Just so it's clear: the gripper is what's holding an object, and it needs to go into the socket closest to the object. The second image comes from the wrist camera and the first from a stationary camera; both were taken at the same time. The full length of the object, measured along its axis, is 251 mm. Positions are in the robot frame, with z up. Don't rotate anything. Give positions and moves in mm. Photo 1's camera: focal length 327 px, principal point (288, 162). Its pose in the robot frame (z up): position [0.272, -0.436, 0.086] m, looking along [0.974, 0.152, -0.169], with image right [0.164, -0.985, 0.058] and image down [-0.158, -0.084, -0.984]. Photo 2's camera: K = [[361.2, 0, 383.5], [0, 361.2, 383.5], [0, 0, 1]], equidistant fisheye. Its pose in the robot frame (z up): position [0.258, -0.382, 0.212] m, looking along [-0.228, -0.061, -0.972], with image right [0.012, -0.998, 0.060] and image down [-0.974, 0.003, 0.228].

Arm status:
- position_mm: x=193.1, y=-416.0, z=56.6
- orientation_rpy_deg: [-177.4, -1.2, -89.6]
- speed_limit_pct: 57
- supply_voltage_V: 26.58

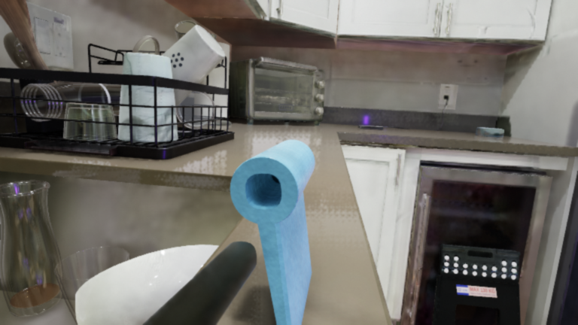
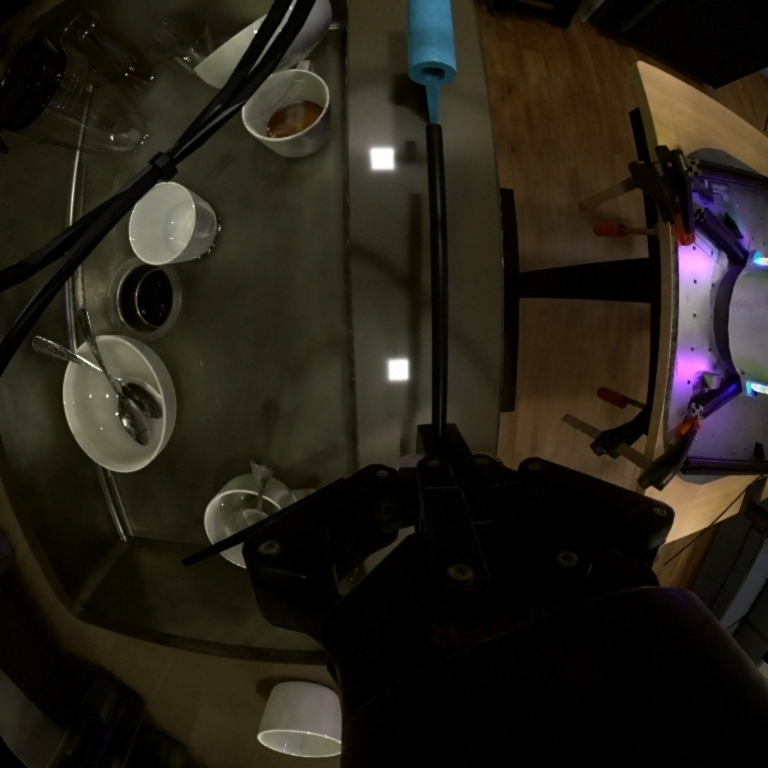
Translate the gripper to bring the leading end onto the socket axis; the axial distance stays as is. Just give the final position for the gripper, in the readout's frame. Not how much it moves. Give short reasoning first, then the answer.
Now at x=193.1, y=-416.0, z=56.6
Move by x=0.0, y=1.7, z=9.6
x: 193.1 + 0.0 = 193.1
y: -416.0 + 1.7 = -414.3
z: 56.6 + 9.6 = 66.2
=> x=193.1, y=-414.3, z=66.2
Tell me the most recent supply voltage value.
26.58 V
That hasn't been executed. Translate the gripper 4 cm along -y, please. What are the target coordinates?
x=193.1, y=-456.0, z=56.6
